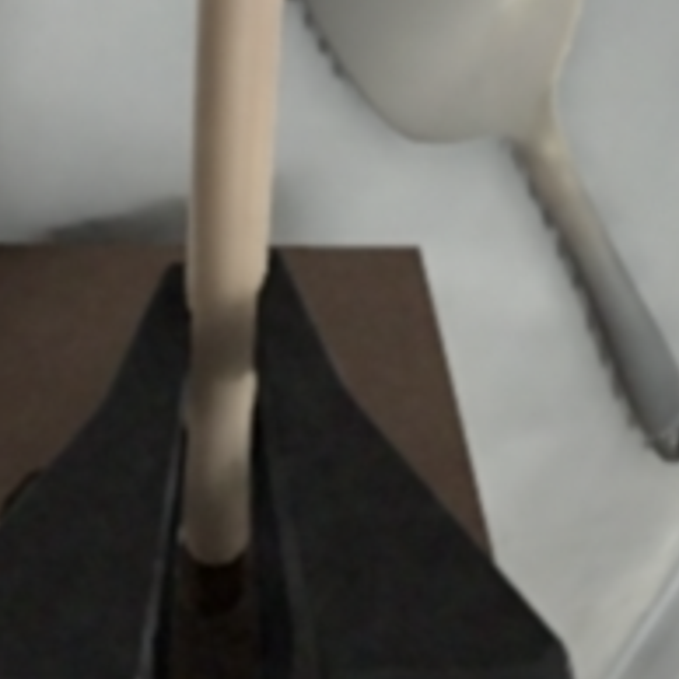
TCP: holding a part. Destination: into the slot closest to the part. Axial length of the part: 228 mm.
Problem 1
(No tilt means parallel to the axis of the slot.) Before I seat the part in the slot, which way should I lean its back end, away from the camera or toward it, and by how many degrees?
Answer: Toward the camera, by 8 degrees.
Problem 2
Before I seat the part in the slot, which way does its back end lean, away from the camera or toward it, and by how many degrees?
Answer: Away from the camera, by 8 degrees.
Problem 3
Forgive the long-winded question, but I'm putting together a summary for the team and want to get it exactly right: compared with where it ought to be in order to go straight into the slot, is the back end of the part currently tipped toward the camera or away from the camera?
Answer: Away
